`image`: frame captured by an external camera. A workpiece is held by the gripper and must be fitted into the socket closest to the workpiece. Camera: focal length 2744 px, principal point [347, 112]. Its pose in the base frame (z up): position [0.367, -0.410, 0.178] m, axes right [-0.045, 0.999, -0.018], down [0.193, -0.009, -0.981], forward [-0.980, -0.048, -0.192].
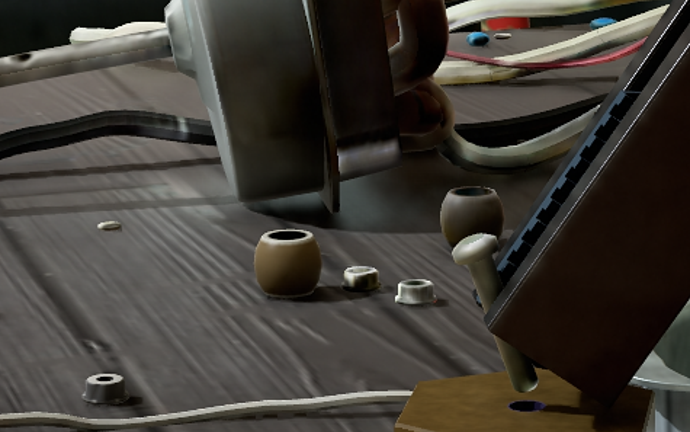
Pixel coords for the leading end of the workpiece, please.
[527, 388]

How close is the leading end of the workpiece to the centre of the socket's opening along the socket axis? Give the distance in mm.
3.0 mm

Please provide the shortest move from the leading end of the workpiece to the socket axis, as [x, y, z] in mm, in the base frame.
[-0.4, -0.1, 0.0]

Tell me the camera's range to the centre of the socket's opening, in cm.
43.8 cm

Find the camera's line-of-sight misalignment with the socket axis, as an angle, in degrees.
73 degrees

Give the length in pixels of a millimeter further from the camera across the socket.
1.9

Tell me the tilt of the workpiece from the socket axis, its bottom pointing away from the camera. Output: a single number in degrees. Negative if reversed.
3

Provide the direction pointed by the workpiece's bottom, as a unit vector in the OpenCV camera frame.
[0.35, 0.91, 0.21]

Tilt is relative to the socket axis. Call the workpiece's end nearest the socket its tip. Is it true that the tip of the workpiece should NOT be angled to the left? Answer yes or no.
no

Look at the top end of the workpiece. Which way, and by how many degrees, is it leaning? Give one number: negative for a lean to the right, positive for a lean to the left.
+19°

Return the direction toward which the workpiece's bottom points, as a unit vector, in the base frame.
[-0.05, 0.33, -0.94]

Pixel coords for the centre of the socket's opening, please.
[526, 406]

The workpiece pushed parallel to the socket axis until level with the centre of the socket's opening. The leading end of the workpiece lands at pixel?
[527, 406]
